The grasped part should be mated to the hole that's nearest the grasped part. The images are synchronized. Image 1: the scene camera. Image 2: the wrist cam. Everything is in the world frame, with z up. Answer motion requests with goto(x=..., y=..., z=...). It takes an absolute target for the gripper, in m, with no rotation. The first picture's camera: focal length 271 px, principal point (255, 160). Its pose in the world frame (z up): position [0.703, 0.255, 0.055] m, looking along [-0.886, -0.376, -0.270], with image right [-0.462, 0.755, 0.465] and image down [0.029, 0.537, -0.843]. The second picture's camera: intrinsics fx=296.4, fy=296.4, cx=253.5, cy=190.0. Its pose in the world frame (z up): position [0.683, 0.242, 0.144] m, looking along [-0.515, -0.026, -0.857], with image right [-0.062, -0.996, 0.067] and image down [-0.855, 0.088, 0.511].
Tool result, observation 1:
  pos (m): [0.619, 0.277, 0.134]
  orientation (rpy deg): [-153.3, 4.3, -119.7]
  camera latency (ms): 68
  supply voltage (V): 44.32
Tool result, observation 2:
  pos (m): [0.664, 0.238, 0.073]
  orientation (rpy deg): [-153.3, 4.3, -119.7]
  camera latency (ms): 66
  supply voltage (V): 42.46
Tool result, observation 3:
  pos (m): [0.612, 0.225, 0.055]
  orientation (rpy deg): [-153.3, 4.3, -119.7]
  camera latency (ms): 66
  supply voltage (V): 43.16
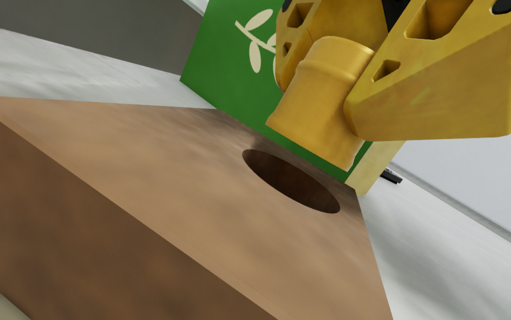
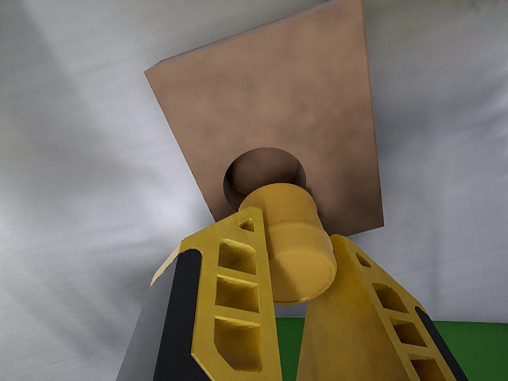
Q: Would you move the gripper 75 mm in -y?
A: goto(x=0.612, y=0.150, z=0.055)

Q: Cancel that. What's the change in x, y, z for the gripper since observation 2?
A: [-0.052, -0.013, -0.018]
